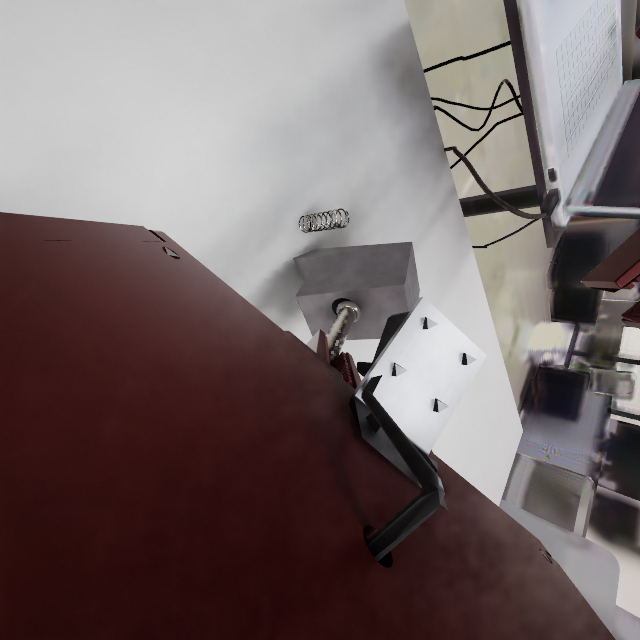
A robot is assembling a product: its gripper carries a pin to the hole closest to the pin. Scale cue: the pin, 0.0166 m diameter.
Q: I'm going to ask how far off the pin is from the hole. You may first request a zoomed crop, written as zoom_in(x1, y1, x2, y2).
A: zoom_in(290, 270, 400, 380)
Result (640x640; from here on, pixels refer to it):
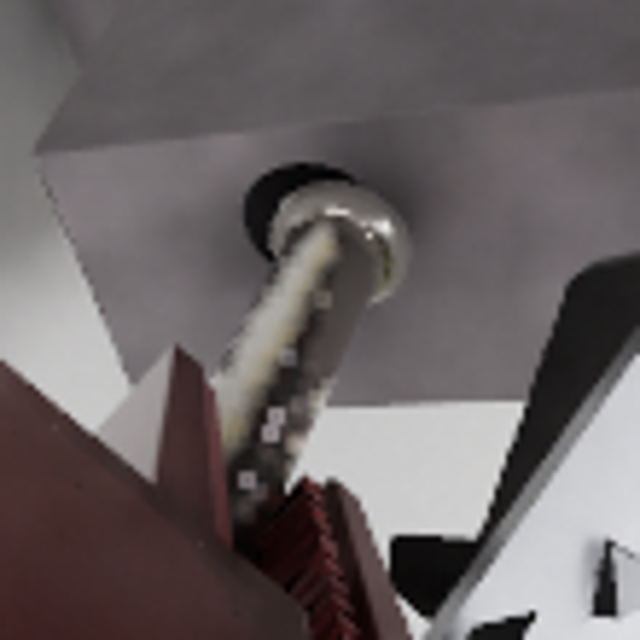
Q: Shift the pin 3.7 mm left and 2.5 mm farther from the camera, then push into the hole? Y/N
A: No. Swing the pin's rear end 4 deg right, pivoting on its leading end. Then make that move, and guide it straight in.
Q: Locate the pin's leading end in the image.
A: (344, 236)
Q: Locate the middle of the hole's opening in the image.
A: (315, 224)
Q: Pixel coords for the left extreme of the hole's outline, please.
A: (245, 198)
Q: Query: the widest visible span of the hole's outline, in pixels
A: 149
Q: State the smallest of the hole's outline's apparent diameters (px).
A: 115
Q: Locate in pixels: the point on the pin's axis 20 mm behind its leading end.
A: (293, 341)
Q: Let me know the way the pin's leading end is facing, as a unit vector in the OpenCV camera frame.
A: [0.35, -0.60, 0.72]
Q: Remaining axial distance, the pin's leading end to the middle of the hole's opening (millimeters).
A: 3.0 mm
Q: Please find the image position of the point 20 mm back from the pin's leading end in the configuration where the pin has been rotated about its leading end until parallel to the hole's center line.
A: (303, 345)
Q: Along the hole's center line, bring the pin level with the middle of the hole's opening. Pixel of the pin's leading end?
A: (350, 221)
